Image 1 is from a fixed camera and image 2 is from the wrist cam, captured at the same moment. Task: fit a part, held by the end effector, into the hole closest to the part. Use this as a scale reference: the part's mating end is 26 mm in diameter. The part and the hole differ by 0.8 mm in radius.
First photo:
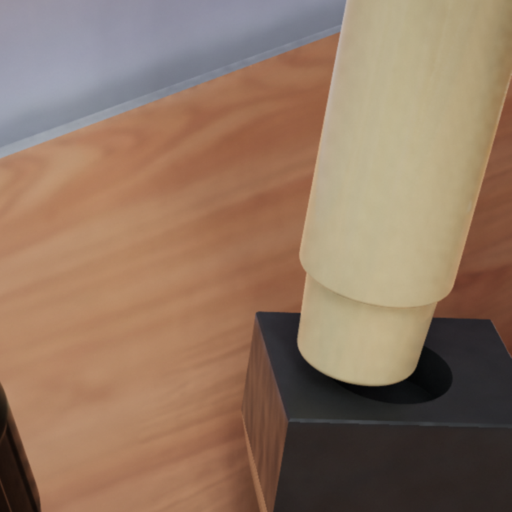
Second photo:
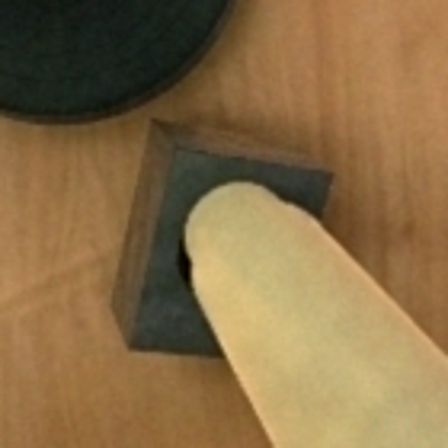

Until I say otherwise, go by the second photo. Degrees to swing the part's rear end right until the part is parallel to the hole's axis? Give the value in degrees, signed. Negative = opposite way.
+1
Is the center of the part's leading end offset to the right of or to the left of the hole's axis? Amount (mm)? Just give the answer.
0.3 mm left
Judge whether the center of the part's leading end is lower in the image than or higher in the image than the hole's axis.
higher
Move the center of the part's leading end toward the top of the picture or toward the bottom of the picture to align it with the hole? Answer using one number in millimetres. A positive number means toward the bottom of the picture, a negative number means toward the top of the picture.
+8.2
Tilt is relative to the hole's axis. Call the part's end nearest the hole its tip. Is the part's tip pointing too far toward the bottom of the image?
No
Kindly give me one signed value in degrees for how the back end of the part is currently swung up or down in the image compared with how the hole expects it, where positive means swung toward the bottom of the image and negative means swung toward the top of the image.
+2°
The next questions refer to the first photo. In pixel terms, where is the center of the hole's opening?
[386, 367]
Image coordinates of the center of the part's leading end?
[355, 355]
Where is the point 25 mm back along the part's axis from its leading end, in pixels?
[380, 250]
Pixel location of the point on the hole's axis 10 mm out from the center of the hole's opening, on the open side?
[394, 326]
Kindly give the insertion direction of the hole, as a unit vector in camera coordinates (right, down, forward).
[-0.08, 0.87, 0.49]
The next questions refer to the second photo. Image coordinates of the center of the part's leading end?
[235, 230]
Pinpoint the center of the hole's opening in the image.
[231, 254]
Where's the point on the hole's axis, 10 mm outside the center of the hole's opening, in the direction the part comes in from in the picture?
[243, 270]
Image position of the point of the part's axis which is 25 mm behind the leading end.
[266, 274]
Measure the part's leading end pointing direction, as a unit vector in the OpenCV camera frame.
[-0.31, -0.35, 0.89]
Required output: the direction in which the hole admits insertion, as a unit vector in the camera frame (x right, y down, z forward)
[-0.32, -0.32, 0.89]
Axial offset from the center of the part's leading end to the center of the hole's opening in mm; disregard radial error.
4.3 mm
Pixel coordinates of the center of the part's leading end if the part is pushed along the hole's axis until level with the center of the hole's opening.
[229, 223]
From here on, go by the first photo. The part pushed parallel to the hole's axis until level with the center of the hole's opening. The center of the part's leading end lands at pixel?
[352, 372]
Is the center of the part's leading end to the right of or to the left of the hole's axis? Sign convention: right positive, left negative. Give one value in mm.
-6.7
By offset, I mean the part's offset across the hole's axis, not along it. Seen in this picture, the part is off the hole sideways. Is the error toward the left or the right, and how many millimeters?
Toward the left, 6.7 mm
